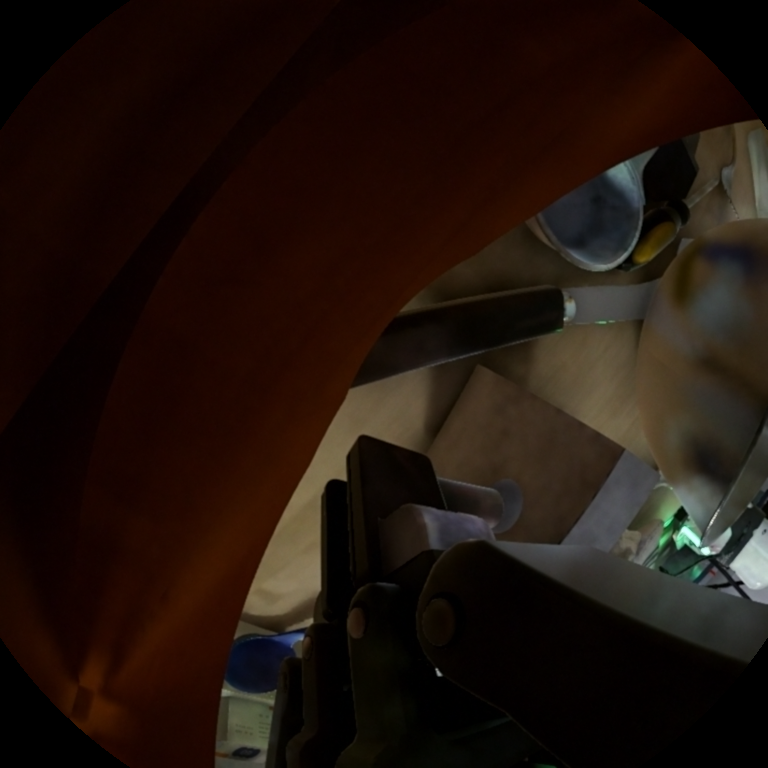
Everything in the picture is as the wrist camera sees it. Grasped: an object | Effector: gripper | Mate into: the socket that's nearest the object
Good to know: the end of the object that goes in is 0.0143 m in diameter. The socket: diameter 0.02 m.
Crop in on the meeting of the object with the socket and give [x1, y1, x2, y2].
[420, 450, 570, 600]
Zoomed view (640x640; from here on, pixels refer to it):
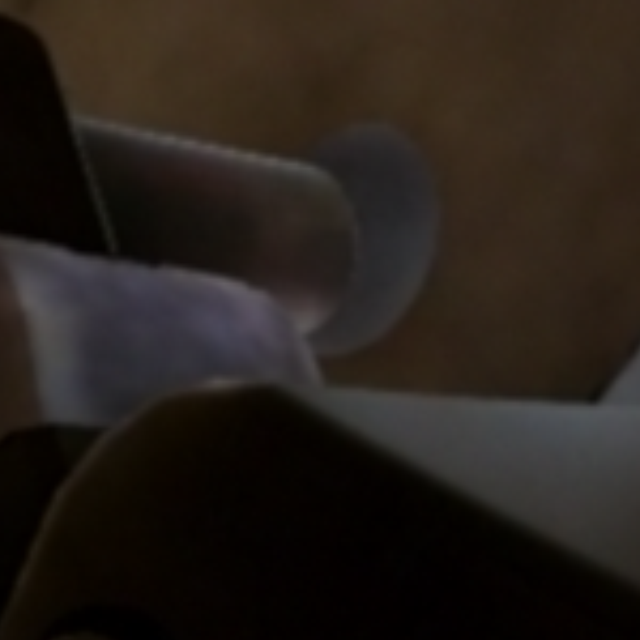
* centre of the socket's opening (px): [345, 238]
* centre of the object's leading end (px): [293, 252]
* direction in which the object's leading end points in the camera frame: [0.85, 0.33, 0.42]
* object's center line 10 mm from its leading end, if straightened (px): [201, 228]
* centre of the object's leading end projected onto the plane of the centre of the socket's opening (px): [345, 265]

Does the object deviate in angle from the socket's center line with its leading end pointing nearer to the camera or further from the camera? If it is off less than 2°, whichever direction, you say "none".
further

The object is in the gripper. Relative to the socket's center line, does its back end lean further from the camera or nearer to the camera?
nearer

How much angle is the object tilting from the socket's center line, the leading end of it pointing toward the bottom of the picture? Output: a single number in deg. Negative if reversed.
-4.7

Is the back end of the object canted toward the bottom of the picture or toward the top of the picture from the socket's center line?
down
